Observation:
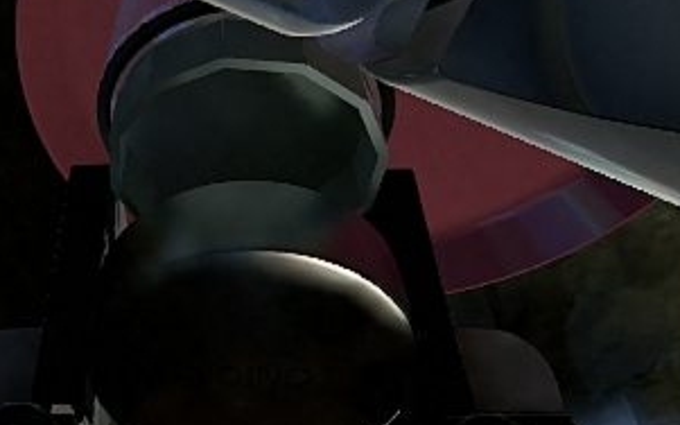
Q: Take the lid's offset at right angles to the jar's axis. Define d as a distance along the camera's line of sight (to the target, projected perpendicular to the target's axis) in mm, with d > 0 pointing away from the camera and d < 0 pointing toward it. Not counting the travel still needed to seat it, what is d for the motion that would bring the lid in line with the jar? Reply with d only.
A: -19.4

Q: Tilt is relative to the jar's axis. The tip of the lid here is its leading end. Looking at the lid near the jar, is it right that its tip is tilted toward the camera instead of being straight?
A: No
